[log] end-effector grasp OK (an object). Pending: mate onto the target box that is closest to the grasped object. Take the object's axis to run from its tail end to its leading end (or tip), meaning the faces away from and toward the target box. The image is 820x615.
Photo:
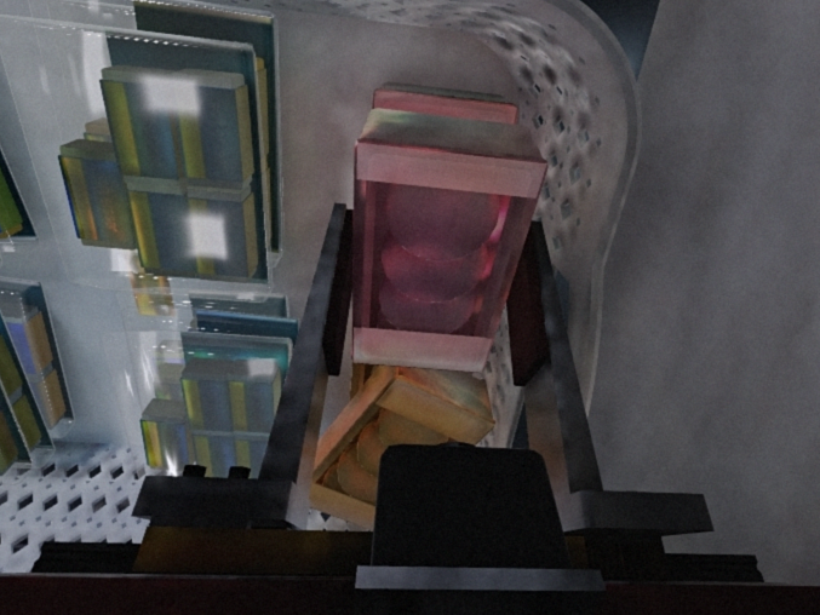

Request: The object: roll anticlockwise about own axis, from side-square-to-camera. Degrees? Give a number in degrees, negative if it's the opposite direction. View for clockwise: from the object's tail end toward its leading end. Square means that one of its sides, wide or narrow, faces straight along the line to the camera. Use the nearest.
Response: -6

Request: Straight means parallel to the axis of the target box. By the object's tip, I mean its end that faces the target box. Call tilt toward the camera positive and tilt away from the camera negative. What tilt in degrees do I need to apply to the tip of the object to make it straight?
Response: -11°

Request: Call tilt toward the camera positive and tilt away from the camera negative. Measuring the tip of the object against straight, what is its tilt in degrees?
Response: +11°
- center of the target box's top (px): (431, 219)
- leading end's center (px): (433, 236)
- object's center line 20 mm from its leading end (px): (432, 276)
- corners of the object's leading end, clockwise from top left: (368, 106), (532, 126), (478, 325), (361, 316)
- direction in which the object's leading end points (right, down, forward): [0.00, -0.60, 0.80]
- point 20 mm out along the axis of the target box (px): (432, 245)
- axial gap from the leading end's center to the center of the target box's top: 14 mm
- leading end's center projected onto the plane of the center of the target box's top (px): (432, 219)
